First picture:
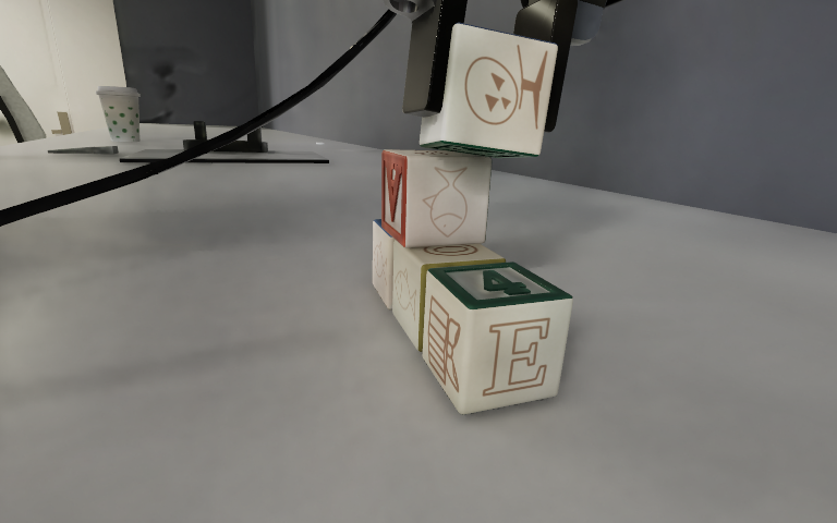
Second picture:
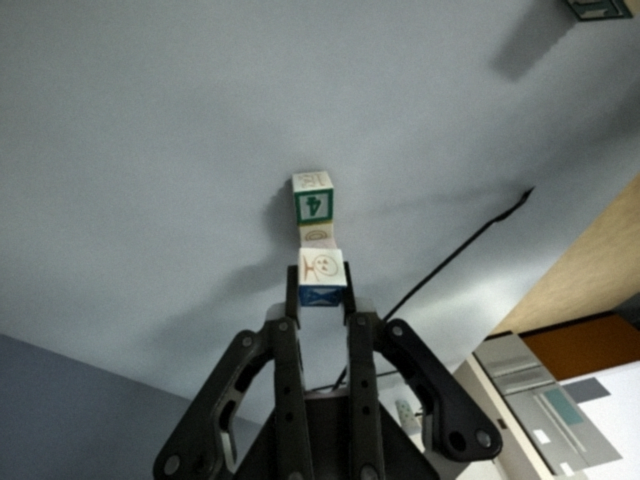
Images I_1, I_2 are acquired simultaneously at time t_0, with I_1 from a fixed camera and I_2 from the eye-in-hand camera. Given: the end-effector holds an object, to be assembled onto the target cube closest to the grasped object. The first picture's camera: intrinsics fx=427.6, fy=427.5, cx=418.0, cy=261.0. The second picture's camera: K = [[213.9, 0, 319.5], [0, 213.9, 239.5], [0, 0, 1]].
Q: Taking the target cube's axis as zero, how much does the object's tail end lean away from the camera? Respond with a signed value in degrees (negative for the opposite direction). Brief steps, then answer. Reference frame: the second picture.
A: Leading end at [318, 260]
30 mm back along its center line: [320, 296]
If it were straight, that would be at [325, 294]
The difference has a component of 1.6 px farther from the camera
At about 0.85 px/mm, that's 1.6 / 0.85 = 1.9 mm
Its tail end leans asin(1.9 / 30) = 4° that way, so its leading end points closer to the camera
Final answer: 4
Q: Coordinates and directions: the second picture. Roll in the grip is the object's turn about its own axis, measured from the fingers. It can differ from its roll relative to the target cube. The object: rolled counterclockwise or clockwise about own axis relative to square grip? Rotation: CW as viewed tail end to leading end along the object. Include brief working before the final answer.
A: Across its leading end, its midline runs from [298, 259] to [337, 261]
Square in the fingers, that would run from [298, 261] to [337, 259]
So it's rolled about 9° clockwise
Final answer: Clockwise
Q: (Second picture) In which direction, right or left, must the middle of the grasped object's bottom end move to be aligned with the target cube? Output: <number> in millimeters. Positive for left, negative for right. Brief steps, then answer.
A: Leading end at [318, 260], target cube at [316, 232]
Gap along the axis ≈ 32.6 mm
Pushed straight on, it lands at [311, 232]
Its miss has a component of 4.7 px left
Scale that way ≈ 1.16 px/mm
Offset = 4.7 / 1.16 = 4.1 mm
Final answer: -4.1
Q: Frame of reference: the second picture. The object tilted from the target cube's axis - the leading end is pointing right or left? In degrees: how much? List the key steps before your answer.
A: Leading end at [318, 260]
30 mm back along its center line: [320, 296]
If it were straight, that would be at [325, 294]
The difference has a component of 6.0 px left
At about 1.53 px/mm, that's 6.0 / 1.53 = 3.9 mm
Its tail end leans asin(3.9 / 30) = 7° that way, so its leading end points right
Final answer: Right, 7°
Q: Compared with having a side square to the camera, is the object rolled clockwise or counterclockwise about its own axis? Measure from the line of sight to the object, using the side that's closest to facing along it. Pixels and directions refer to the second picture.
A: Clockwise
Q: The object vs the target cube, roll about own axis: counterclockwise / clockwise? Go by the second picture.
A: Clockwise
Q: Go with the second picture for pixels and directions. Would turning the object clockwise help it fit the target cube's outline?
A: No.
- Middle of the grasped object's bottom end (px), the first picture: [474, 151]
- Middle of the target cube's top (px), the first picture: [456, 253]
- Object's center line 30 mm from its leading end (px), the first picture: [489, 47]
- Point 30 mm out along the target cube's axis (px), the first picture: [462, 160]
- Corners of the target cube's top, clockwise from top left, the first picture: [405, 249], [485, 244], [508, 258], [421, 264]
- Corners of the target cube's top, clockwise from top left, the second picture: [298, 227], [333, 222], [333, 236], [300, 241]
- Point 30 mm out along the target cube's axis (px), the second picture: [322, 257]
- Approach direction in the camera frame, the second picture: [-0.17, -0.66, 0.73]
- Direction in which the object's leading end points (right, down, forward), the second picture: [-0.06, -0.73, 0.68]
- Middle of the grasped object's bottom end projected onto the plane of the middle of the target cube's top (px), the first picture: [466, 252]
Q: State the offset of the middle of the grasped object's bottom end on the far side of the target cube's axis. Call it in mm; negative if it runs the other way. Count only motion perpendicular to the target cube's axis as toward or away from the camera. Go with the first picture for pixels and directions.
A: 2.0
